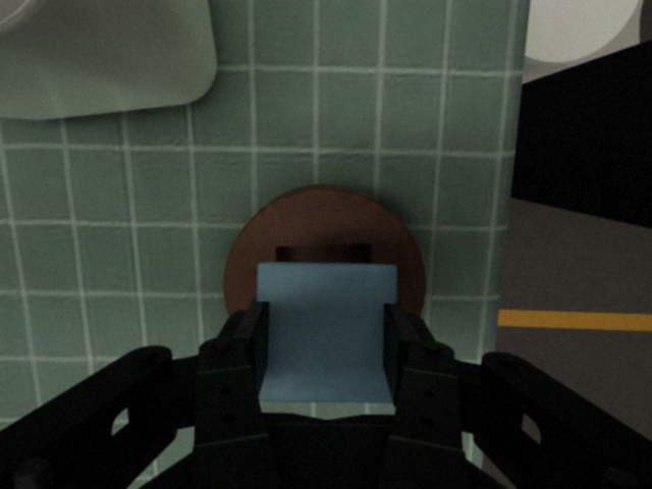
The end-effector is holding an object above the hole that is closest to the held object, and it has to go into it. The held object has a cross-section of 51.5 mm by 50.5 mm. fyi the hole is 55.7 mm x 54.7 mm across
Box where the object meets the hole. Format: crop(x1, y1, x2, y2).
crop(180, 170, 430, 420)
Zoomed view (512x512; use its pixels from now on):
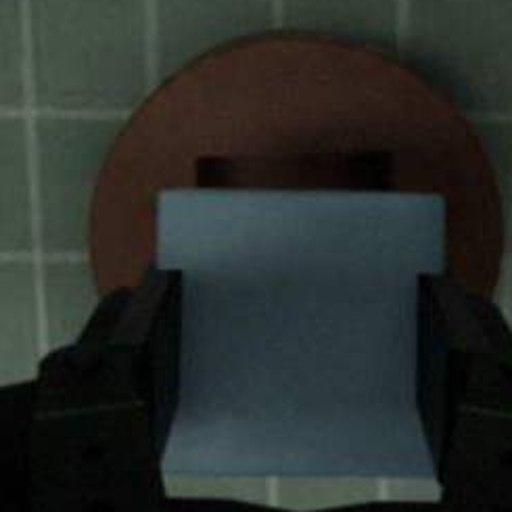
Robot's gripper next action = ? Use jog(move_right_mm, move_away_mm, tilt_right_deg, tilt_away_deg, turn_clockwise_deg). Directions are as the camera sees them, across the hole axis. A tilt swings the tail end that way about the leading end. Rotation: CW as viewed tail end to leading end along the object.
jog(0.7, 1.9, 0, 15, -3)
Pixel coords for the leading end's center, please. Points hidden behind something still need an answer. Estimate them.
(297, 296)
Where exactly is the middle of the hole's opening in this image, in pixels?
(297, 246)
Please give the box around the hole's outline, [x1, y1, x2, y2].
[195, 150, 393, 337]
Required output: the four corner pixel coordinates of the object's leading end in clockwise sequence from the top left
(191, 188), (406, 192), (403, 404), (186, 401)
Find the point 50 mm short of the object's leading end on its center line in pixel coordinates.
(299, 332)
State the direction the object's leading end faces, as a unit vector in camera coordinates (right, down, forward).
[-0.01, 0.04, 1.00]
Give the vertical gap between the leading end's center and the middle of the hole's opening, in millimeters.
42.6 mm
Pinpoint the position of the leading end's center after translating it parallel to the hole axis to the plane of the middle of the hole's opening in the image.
(294, 240)
